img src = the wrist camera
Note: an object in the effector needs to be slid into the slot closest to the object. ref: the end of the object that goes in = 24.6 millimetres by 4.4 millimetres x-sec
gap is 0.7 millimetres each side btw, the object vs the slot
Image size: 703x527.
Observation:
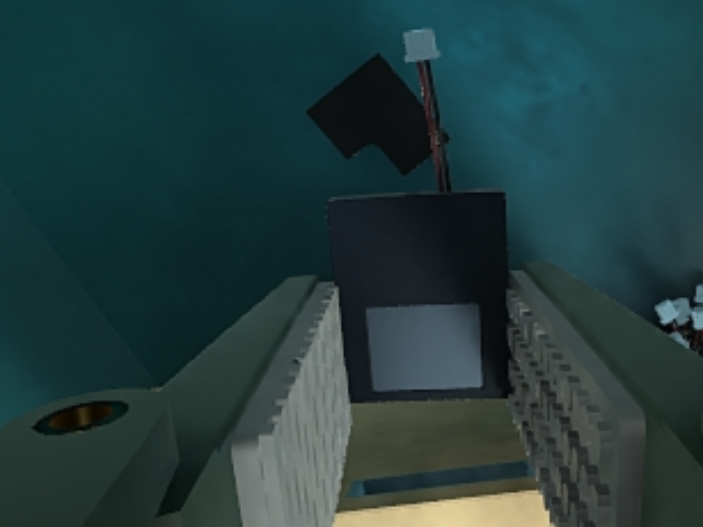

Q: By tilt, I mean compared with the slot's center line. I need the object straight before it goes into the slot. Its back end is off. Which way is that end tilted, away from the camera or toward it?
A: Toward the camera.
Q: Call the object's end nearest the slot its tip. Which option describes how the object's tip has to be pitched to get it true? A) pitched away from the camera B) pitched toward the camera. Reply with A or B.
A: B
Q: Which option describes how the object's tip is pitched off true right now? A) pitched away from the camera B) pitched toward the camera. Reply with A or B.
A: A
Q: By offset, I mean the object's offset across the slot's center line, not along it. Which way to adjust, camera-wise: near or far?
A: Near.
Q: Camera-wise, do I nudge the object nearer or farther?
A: nearer
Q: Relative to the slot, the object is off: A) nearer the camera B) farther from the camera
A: B
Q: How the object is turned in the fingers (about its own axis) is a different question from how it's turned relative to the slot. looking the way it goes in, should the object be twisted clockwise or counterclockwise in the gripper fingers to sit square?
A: counterclockwise
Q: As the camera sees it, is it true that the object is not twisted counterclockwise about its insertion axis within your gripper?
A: Yes
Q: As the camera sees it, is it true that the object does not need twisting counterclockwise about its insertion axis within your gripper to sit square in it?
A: No
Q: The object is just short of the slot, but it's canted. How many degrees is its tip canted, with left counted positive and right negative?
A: +6°
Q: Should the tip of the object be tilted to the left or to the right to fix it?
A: The tip should be tilted to the right.
